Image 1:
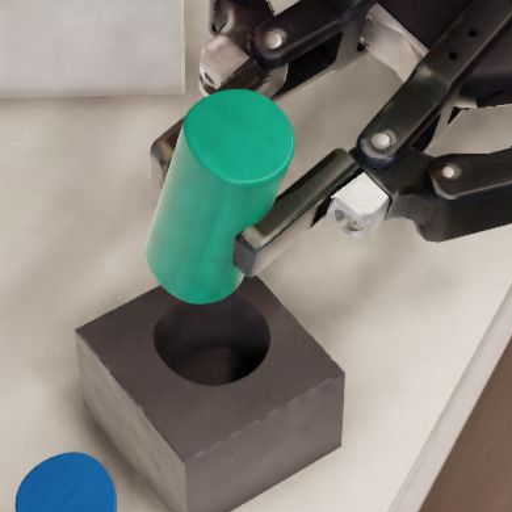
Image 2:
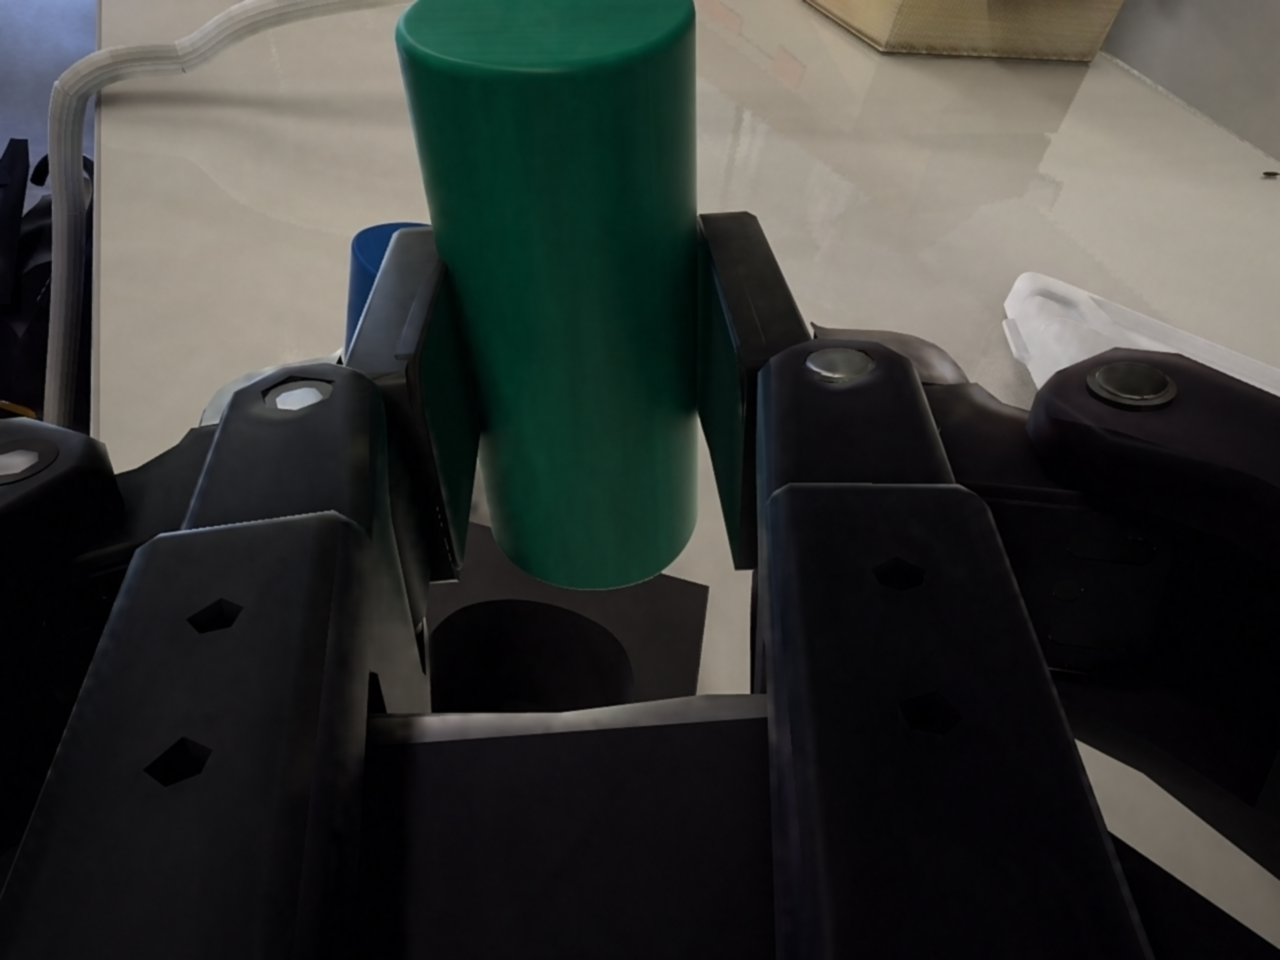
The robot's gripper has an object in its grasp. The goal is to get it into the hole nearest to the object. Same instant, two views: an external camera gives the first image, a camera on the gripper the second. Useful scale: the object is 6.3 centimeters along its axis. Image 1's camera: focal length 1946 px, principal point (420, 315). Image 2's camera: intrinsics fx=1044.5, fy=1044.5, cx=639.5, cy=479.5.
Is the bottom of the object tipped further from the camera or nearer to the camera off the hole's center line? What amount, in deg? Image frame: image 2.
Further, 4°
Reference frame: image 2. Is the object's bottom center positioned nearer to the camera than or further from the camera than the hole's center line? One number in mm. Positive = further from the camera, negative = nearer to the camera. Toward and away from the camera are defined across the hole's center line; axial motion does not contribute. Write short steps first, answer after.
Image 2: bottom at (597, 513), hole at (529, 680)
Image 1: bottom at (195, 259), hole at (212, 338)
Let g be the gap along the axis, d the offset away from image 2's camera, and s the offset to the right in image 2
s ≈ 2.9 mm
In image 2 it looks 22.7 mm out along the axis: 0.62 g + 0.78 d - 0.01 s = 22.7
In image 1 it looks 21.5 mm out along the axis: 0.62 g - 0.42 d + 0.66 s = 21.5
Solving: g = 33.4 mm, d = 2.6 mm
Answer: 2.6
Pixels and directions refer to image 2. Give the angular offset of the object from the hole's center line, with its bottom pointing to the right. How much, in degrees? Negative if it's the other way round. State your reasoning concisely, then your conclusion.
Bottom at (597, 513)
50 mm back along its center line: (560, 146)
If it were straight, that would be at (699, 154)
The difference has a component of 134.9 px to the left
At about 10.12 px/mm, that's 134.9 / 10.12 = 13.3 mm
Its back end leans asin(13.3 / 50) = 15° that way, so its bottom points to the right
Answer: 15
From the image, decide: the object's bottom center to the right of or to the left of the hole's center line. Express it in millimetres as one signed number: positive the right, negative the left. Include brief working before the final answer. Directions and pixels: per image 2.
Bottom at (597, 513), hole at (529, 680)
Gap along the axis ≈ 33.4 mm
Pushed straight in, it lands at (552, 672)
Its miss has a component of 19.5 px to the right
Scale that way ≈ 6.69 px/mm
Offset = 19.5 / 6.69 = 2.9 mm
Answer: 2.9
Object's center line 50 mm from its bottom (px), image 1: (230, 162)
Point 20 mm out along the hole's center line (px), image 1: (210, 293)
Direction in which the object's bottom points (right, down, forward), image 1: [-0.27, 0.46, 0.85]
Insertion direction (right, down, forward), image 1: [-0.06, 0.63, 0.78]
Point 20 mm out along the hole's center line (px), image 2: (553, 590)
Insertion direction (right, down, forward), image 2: [-0.23, 0.74, 0.64]
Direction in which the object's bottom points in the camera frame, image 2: [0.04, 0.74, 0.67]
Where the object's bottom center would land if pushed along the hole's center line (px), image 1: (199, 335)
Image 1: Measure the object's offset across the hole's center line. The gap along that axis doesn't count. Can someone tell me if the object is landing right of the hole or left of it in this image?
It's landing left of it.
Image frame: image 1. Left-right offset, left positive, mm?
3.7 mm
